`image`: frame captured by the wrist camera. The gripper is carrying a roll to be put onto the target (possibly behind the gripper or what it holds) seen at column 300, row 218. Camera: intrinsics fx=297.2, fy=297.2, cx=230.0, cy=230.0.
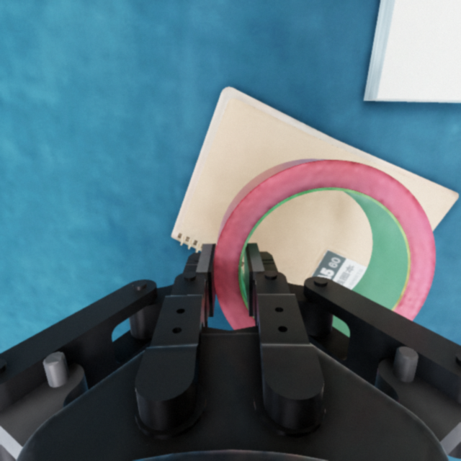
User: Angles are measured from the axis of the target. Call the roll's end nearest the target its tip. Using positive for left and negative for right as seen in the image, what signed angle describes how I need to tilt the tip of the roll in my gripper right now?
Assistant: -11°
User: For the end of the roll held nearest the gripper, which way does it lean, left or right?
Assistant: right
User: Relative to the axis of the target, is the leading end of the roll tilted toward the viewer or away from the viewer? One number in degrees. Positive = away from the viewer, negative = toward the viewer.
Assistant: 5
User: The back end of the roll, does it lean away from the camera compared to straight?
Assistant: No
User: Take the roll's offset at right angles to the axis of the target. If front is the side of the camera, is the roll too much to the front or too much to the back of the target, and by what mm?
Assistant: Too much to the front, 15 mm.
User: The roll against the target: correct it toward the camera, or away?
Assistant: away
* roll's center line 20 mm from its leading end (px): [314, 261]
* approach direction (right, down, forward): [0.17, -0.36, 0.92]
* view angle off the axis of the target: 19°
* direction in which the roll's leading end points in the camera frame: [0.00, -0.25, 0.97]
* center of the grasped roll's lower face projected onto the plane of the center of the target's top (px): [298, 202]
